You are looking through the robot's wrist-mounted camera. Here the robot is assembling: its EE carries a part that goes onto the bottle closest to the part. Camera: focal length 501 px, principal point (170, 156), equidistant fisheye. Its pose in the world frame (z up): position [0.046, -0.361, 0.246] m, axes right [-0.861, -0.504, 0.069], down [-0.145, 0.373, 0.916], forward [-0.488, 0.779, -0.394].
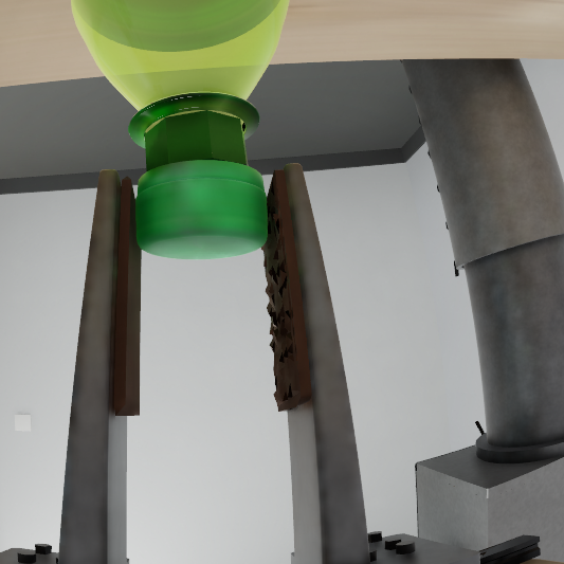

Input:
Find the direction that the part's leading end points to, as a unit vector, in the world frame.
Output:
[-0.05, -0.04, -1.00]
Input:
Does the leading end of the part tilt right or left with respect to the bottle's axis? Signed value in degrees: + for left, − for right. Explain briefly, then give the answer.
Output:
Leading end at (200, 183)
10 mm back along its center line: (201, 225)
If it were straight, that would be at (204, 225)
The difference has a component of 2.7 px left
At about 4.43 px/mm, that's 2.7 / 4.43 = 0.6 mm
Its back end leans asin(0.6 / 10) = 3° that way, so its leading end points right
Final answer: -3
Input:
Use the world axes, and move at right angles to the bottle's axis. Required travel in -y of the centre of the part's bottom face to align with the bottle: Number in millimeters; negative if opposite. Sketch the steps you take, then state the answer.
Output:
Move right ≈ -0.1 mm, along [-0.81, -0.58, 0.00]
Move away from the camera ≈ 0.5 mm, along [-0.58, 0.81, 0.00]
y: -0.1 × -0.58 + 0.5 × 0.81 = 0.5 mm
Final answer: -0.5
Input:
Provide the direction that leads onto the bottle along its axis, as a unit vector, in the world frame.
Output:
[0.00, 0.00, -1.00]
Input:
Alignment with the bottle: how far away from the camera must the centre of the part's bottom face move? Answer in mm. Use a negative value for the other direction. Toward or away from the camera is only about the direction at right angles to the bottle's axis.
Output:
0.5
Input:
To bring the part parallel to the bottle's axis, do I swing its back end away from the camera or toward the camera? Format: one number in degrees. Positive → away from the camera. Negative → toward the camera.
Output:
0
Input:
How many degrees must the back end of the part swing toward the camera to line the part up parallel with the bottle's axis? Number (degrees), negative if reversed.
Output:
0
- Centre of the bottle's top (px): (199, 179)
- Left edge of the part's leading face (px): (138, 186)
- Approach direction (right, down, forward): [-0.07, -0.92, 0.39]
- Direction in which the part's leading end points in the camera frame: [-0.01, -0.92, 0.39]
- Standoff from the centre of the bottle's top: 1.4 mm
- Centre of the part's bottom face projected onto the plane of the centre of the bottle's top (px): (200, 178)
